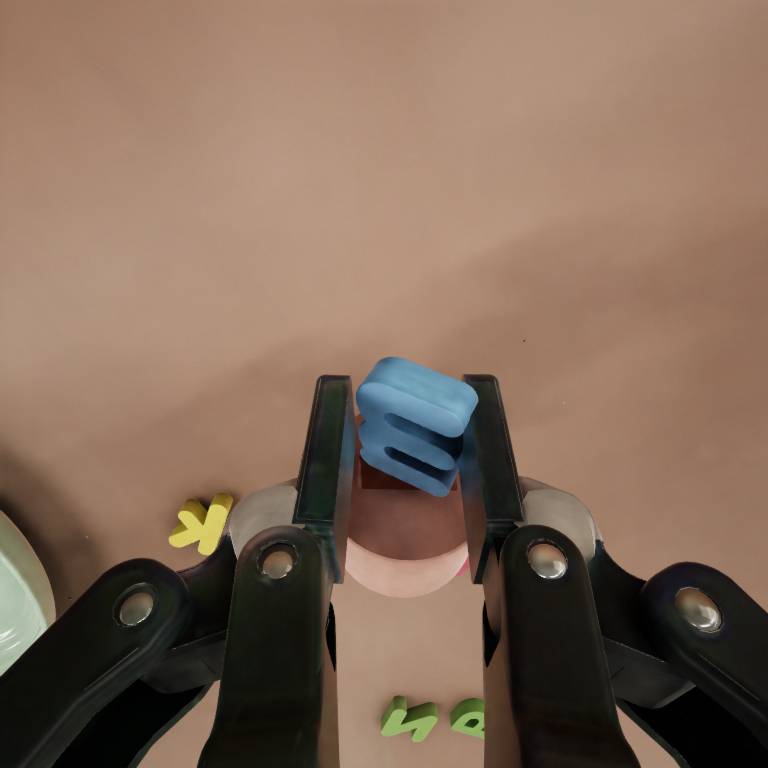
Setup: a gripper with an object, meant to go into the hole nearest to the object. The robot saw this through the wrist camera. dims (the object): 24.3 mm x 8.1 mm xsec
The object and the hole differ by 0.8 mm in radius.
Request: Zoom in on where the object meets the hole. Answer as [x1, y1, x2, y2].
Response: [320, 340, 520, 540]
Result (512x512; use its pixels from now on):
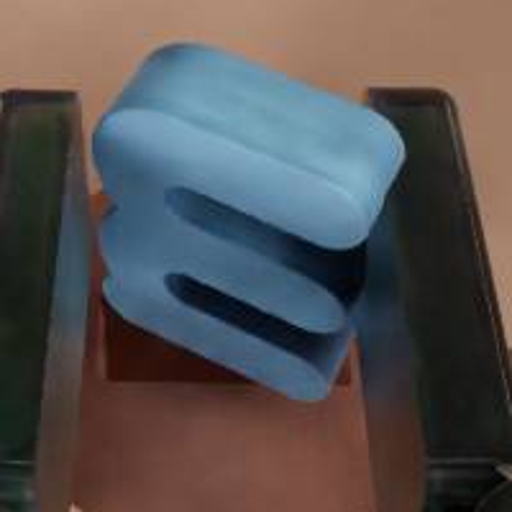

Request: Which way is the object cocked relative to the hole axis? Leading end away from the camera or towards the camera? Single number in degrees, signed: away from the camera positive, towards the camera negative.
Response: -1

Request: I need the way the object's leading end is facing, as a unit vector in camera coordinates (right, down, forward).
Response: [-0.01, 0.61, 0.79]

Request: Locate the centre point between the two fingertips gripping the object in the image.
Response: (233, 175)

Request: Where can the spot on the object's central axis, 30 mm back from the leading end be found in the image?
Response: (244, 153)

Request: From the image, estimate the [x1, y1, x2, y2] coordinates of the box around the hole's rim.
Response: [95, 294, 352, 385]

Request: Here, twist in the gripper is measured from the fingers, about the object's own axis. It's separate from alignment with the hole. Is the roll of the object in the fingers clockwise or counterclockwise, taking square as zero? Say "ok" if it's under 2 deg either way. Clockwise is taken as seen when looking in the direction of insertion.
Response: Clockwise

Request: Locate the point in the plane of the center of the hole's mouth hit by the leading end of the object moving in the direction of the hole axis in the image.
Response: (223, 344)

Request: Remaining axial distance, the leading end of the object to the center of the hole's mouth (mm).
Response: 4 mm

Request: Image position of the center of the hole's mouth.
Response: (222, 339)

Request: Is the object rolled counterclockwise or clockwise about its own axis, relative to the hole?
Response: Clockwise

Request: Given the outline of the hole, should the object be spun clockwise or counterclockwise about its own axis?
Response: Counterclockwise

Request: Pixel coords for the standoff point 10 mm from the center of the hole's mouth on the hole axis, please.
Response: (227, 292)

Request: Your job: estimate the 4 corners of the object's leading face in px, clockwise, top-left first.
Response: (149, 253), (340, 341), (307, 409), (111, 314)

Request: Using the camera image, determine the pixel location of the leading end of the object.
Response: (224, 327)
